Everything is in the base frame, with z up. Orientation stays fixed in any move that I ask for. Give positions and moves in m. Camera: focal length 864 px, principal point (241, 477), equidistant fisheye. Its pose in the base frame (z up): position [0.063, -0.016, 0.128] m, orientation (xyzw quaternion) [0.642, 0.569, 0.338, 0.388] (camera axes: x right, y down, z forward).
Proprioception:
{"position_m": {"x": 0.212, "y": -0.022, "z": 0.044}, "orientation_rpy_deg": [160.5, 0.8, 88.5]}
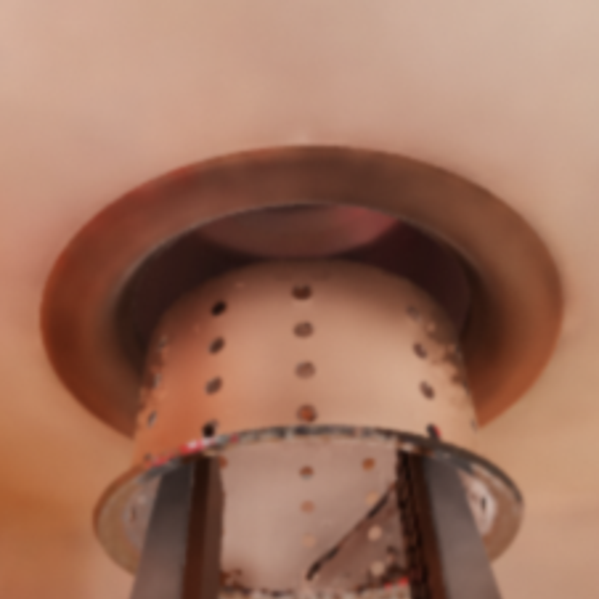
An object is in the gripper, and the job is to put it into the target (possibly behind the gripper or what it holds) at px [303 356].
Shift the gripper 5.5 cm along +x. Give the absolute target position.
{"x": 0.267, "y": -0.022, "z": 0.044}
